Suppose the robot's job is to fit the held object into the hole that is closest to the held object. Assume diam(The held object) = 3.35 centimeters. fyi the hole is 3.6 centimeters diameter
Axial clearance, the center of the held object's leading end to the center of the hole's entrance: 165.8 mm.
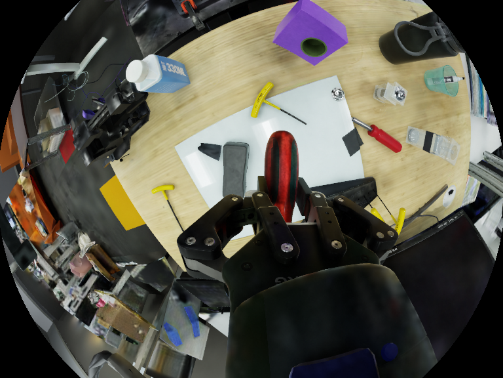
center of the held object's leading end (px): (281, 132)
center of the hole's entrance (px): (313, 47)
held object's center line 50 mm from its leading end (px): (281, 181)
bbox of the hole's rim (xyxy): [302, 38, 325, 55]
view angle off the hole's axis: 38°
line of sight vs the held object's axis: 66°
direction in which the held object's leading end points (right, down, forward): [0.05, -0.99, 0.09]
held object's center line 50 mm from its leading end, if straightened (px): (272, 180)
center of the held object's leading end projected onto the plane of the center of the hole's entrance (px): (298, 36)
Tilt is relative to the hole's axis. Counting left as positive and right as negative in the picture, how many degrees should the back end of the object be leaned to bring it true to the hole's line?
10°
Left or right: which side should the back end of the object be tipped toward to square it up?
Left
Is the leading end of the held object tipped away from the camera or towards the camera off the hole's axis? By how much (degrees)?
away, 1°
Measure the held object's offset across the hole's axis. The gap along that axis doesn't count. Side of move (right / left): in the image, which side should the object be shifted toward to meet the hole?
Right
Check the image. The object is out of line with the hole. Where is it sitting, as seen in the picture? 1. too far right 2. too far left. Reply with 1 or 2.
2
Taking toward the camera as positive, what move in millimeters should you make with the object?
-18 mm
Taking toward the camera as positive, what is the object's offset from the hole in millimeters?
18 mm
